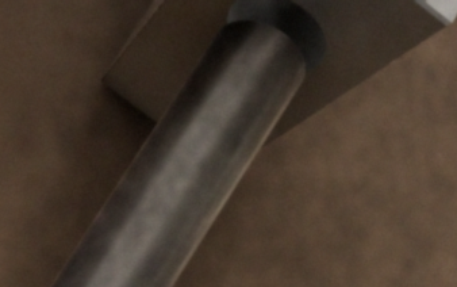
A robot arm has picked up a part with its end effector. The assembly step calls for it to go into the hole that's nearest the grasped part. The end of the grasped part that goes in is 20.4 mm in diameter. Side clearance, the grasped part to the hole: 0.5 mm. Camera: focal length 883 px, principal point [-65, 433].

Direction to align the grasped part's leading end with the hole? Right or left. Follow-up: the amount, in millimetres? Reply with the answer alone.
0.3 mm right
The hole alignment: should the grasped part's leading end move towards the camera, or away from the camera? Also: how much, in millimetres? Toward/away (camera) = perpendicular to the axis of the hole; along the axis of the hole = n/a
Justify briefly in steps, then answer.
Leading end at [260, 56], hole at [275, 35]
Gap along the axis ≈ 3.2 mm
Pushed straight in, it lands at [267, 44]
Its miss has a component of 12.0 px away from the camera
Scale that way ≈ 3.3 px/mm
Offset = 12.0 / 3.3 = 3.6 mm
Final answer: 3.6 mm towards
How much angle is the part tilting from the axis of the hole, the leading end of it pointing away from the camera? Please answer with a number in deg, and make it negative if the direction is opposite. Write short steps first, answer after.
Leading end at [260, 56]
50 mm back along its center line: [134, 250]
If it were straight, that would be at [134, 253]
The difference has a component of 2.2 px towards the camera
At about 1.96 px/mm, that's 2.2 / 1.96 = 1.1 mm
Its back end leans asin(1.1 / 50) = 1° that way, so its leading end points away from the camera
Final answer: 1
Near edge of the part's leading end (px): [278, 26]
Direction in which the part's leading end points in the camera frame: [0.55, -0.83, 0.12]
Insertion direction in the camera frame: [0.54, -0.84, 0.10]
